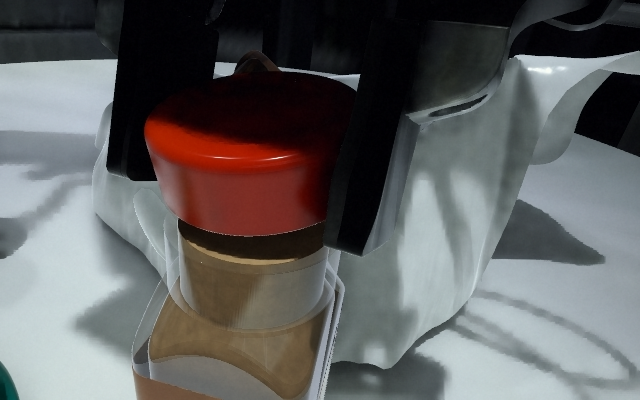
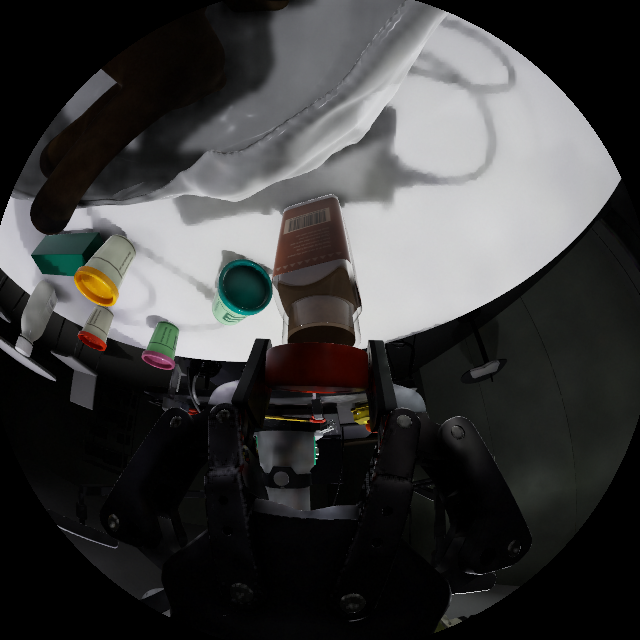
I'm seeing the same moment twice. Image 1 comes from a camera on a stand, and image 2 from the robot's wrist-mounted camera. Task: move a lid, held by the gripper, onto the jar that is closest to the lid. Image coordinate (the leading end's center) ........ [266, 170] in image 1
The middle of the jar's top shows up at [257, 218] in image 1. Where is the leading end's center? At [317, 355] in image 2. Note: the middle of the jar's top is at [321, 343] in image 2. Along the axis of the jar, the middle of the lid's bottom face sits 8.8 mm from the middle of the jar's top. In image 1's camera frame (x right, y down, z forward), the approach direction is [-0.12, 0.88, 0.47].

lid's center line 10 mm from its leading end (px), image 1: [261, 129]
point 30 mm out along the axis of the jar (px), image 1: [265, 78]
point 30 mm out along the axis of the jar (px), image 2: [323, 405]
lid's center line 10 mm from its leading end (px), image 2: [316, 378]
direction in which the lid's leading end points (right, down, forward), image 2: [0.03, -0.93, 0.37]
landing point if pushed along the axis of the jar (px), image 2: [316, 338]
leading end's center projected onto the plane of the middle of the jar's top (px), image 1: [264, 205]

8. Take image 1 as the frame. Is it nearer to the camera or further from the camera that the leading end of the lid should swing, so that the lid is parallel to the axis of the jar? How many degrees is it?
8° nearer

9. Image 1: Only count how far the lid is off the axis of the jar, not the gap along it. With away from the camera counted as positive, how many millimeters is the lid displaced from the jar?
6 mm

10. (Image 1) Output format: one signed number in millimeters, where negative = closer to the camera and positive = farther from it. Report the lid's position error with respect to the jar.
6

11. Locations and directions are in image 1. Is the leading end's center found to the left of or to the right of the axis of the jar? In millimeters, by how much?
1 mm right

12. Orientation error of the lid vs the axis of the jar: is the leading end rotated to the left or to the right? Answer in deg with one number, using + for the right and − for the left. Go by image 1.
+10

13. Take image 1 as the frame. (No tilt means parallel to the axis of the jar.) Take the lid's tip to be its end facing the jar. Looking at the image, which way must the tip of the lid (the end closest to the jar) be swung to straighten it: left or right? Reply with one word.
left
